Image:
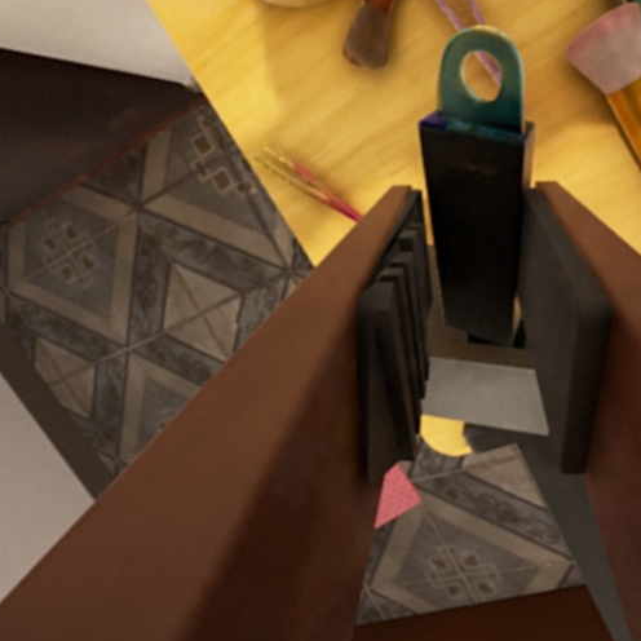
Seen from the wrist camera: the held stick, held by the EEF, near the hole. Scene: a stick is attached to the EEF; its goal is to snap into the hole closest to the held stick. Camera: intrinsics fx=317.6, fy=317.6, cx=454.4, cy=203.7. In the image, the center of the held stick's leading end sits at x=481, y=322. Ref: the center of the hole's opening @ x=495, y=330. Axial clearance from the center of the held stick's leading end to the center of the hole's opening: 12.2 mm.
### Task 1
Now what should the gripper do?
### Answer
Turn the stick 13 degrees counterclockwise, as seen from its rear end. Move the stick 3.8 mm right and 6.4 mm away from the camera. Then push it straight in.
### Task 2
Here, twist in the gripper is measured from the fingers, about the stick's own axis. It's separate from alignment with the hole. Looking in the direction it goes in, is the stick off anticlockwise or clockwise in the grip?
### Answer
clockwise
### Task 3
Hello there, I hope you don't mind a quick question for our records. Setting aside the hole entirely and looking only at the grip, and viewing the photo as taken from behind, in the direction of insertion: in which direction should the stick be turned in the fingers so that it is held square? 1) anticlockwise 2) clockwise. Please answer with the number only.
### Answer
1
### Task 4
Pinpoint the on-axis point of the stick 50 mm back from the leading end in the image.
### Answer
x=481, y=143
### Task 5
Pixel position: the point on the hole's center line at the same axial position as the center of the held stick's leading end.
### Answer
x=495, y=303
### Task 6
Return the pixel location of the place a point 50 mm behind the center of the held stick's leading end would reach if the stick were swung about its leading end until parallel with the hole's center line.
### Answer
x=478, y=142
